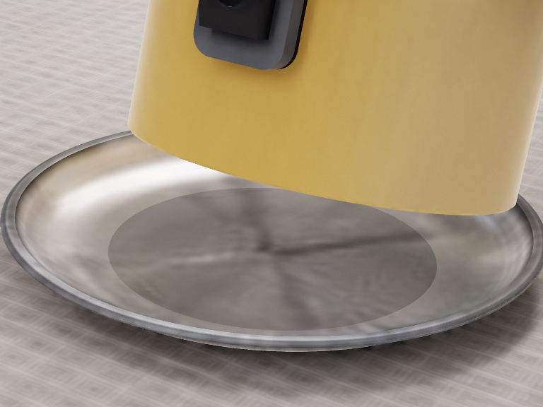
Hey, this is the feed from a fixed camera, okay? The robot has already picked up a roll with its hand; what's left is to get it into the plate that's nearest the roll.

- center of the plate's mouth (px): [275, 211]
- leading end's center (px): [321, 161]
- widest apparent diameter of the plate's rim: 518 px
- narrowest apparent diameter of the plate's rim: 210 px
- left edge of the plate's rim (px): [20, 195]
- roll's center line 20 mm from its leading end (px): [337, 82]
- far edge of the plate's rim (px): [283, 123]
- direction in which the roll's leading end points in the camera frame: [-0.19, 0.96, 0.19]
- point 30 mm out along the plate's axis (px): [281, 101]
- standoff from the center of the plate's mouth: 17.5 mm
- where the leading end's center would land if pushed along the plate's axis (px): [316, 225]
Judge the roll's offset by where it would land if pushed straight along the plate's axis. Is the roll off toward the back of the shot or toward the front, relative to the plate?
Toward the front
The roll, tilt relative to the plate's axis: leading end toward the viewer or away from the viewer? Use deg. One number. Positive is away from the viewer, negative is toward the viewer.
-12
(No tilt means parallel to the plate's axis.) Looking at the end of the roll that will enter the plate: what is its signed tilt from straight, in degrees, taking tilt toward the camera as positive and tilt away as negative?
12°
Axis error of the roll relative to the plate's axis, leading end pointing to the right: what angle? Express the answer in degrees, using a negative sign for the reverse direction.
-8
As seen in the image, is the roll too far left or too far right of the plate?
Too far right
